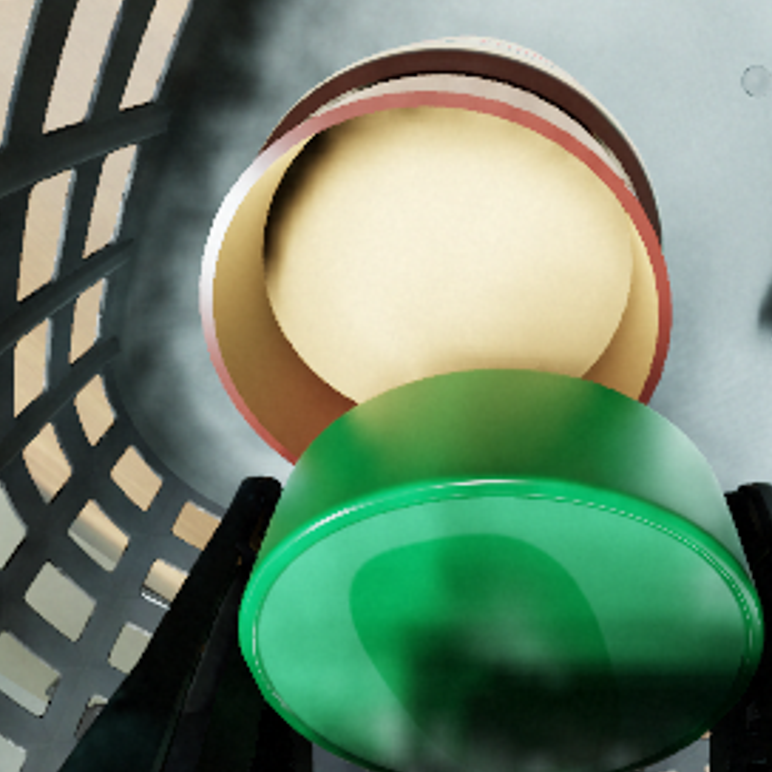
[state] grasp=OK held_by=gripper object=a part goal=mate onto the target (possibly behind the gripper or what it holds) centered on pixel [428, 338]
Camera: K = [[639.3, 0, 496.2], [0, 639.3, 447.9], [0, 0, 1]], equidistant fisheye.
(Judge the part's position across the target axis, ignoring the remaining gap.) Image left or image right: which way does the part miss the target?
Image right

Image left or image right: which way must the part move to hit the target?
Image left

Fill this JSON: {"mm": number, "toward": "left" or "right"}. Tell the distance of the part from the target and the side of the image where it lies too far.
{"mm": 12.4, "toward": "right"}

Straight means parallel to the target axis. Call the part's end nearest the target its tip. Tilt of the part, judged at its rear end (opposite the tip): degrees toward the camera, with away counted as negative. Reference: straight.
4°

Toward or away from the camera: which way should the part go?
Toward the camera

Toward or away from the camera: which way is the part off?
Away from the camera
